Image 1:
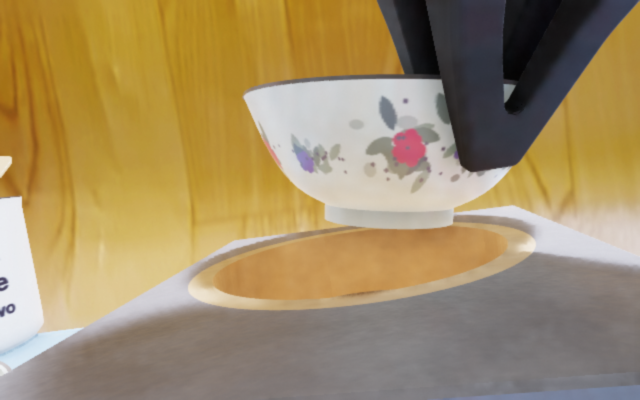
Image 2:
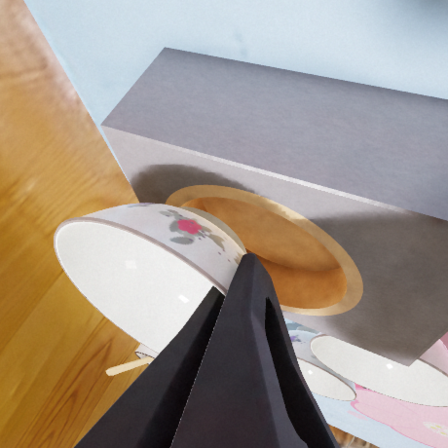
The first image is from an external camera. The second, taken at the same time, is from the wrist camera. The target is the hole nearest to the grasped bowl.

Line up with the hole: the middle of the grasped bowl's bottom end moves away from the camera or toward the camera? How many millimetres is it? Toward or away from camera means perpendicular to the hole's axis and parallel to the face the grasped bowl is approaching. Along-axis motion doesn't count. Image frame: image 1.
Toward, 20.0 mm
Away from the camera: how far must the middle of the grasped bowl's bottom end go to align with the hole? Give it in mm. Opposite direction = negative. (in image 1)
-20.0
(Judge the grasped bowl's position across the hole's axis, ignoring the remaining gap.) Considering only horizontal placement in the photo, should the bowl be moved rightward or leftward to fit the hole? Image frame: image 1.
It should be moved leftward.
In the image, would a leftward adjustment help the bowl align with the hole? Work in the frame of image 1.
Yes
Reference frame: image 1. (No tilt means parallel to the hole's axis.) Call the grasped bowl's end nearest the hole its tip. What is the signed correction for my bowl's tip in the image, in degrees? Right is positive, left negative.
9°
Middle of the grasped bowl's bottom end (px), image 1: (387, 219)
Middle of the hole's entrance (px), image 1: (356, 253)
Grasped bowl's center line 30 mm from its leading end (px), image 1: (390, 123)
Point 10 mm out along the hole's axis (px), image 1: (351, 218)
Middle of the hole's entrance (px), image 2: (256, 260)
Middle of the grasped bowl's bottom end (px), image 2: (205, 243)
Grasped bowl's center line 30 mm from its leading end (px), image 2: (166, 298)
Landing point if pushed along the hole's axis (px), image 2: (210, 233)
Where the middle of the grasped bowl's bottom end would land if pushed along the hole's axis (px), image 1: (389, 236)
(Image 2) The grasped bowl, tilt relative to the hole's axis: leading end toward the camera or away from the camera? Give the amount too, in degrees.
Away, 9°
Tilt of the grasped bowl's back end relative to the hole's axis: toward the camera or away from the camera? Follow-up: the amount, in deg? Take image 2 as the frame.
Toward, 9°
